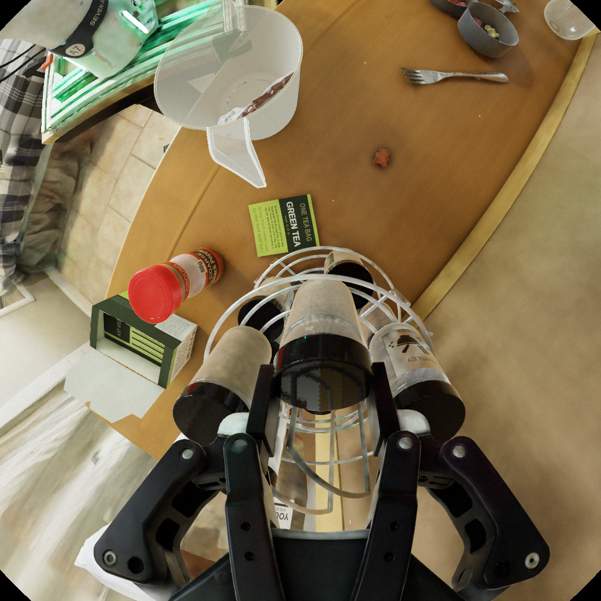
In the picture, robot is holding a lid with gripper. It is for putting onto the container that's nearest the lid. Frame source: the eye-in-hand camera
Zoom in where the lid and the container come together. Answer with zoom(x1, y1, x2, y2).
zoom(240, 300, 390, 450)
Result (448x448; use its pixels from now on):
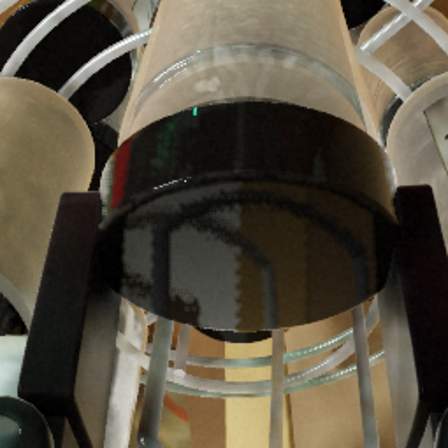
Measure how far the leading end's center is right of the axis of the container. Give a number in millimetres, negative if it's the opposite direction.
0.2
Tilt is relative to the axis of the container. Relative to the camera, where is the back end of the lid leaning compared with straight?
Away from the camera
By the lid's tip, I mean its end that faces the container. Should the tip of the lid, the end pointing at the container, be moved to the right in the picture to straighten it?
Yes
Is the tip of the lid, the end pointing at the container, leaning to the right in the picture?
No
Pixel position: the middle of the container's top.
[247, 167]
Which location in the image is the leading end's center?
[248, 196]
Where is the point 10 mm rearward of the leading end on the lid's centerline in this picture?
[248, 252]
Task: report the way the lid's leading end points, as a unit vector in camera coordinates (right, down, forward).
[0.04, -0.67, 0.74]
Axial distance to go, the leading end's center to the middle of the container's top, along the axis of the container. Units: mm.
10.1 mm
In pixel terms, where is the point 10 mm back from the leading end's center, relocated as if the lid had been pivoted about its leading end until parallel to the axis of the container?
[247, 234]
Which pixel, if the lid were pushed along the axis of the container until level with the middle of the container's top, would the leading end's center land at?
[249, 163]
